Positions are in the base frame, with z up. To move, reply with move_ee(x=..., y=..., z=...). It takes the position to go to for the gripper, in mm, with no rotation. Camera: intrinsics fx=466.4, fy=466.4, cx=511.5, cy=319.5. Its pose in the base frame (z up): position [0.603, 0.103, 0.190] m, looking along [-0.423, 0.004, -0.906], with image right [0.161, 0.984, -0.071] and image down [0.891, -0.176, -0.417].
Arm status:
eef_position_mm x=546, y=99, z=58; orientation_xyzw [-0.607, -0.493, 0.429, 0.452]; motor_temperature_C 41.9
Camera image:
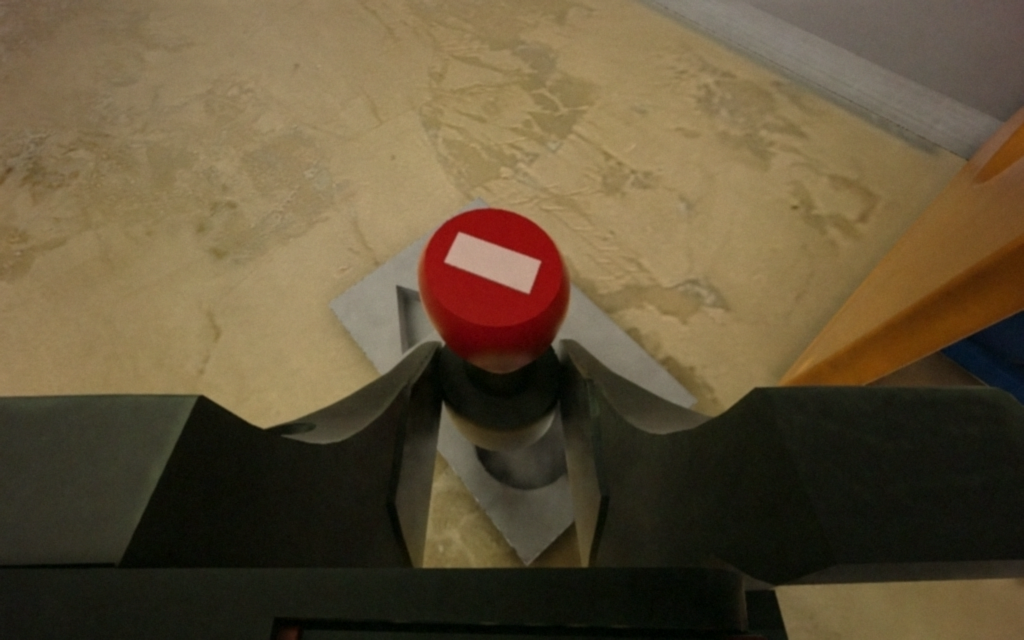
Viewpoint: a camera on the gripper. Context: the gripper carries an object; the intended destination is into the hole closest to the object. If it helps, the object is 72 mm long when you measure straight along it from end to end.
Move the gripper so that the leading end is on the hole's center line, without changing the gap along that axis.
move_ee(x=555, y=104, z=58)
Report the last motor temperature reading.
41.9 C
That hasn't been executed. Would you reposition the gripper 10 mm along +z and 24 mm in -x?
move_ee(x=522, y=99, z=68)
